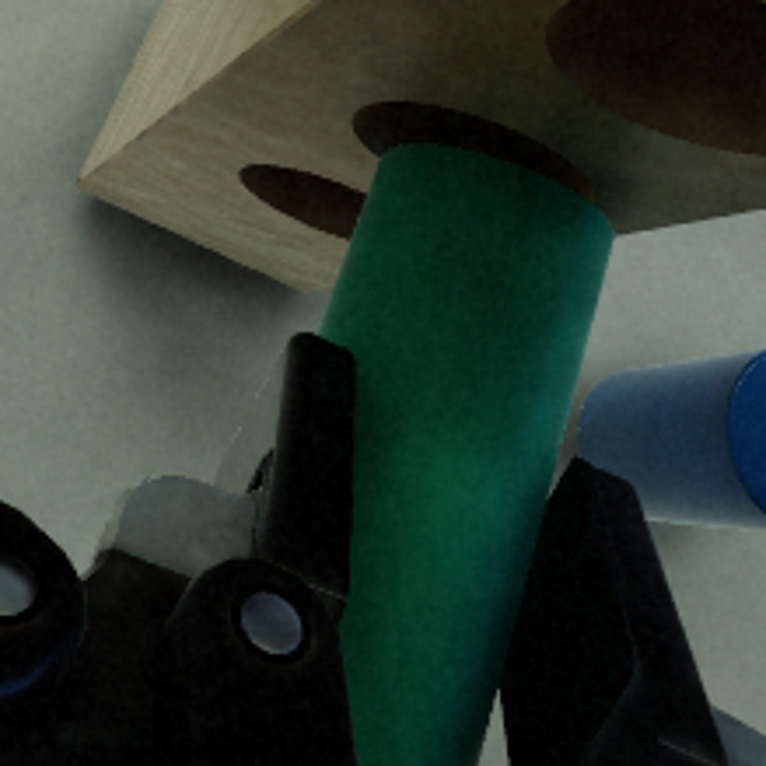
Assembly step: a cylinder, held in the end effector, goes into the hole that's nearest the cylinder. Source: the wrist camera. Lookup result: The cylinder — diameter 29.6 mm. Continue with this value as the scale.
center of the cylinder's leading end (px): x=495, y=197
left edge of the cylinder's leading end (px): x=381, y=157
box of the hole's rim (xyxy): [351, 101, 593, 216]
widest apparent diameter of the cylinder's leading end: 246 px
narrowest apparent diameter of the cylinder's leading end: 74 px
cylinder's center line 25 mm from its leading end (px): x=431, y=403
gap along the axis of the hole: 2.6 mm
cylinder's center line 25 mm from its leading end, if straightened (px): x=433, y=403
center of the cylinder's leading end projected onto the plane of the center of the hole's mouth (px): x=501, y=177
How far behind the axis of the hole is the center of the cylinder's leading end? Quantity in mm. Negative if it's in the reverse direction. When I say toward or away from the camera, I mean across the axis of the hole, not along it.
1.7
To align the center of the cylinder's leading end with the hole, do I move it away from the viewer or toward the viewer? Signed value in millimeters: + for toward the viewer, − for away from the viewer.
1.7
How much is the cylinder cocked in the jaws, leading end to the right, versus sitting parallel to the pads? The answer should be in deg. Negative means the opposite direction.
-1
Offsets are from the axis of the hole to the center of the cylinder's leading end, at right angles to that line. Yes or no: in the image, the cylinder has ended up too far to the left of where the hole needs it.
No
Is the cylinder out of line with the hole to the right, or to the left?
right
